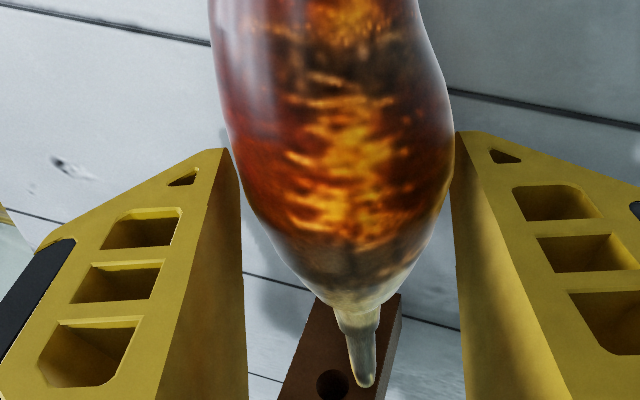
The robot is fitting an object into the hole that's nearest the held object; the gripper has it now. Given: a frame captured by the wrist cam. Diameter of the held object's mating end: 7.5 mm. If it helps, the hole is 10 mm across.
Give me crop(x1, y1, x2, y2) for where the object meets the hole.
crop(310, 240, 470, 400)
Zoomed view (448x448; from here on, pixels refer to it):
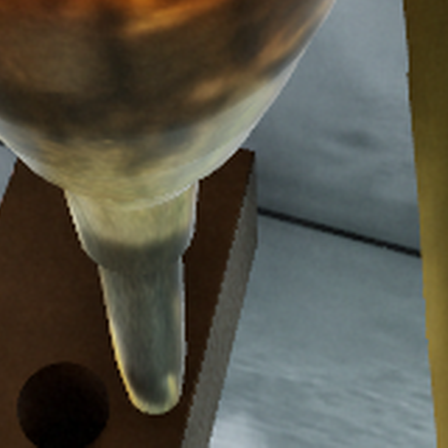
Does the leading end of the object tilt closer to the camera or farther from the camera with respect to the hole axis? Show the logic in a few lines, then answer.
Leading end at (155, 393)
50 mm back along its center line: (110, 74)
If it were straight, that would be at (117, 124)
The difference has a component of 52.0 px farther from the camera
At about 9.99 px/mm, that's 52.0 / 9.99 = 5.2 mm
Its back end leans asin(5.2 / 50) = 6° that way, so its leading end points closer to the camera
Final answer: Closer
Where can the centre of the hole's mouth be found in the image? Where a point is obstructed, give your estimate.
(63, 406)
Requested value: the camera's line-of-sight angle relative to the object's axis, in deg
30
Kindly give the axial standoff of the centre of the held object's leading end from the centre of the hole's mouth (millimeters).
0.7
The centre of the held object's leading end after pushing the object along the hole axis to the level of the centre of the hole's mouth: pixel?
(155, 396)
